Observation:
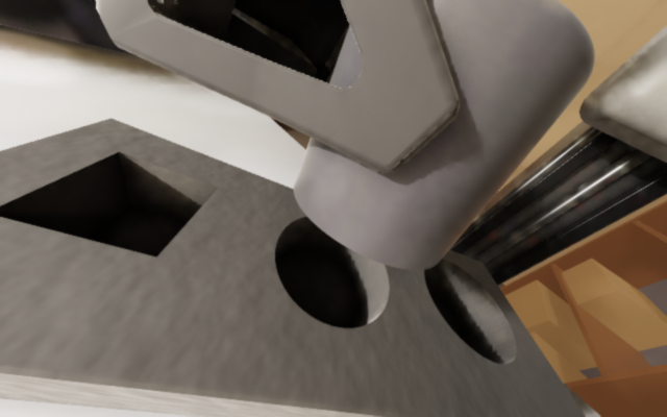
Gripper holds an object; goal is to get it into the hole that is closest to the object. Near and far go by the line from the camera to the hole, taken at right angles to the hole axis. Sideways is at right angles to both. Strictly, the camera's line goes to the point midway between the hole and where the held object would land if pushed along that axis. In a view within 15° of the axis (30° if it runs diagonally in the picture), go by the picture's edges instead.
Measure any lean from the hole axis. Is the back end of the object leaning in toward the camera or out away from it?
away
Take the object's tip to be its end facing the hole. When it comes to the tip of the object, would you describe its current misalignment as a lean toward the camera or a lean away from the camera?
Toward
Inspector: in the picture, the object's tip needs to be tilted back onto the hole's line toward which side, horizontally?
Left
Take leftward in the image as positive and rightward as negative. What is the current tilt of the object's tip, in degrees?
-8°
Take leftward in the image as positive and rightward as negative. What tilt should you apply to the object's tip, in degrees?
8°
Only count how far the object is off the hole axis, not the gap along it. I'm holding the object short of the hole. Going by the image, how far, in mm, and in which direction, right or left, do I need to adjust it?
2.2 mm, right
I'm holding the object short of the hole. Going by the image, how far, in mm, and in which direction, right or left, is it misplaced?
2.2 mm, left
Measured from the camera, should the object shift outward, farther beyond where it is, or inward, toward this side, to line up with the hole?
Outward
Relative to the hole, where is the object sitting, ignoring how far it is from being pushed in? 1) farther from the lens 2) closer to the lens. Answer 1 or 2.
2
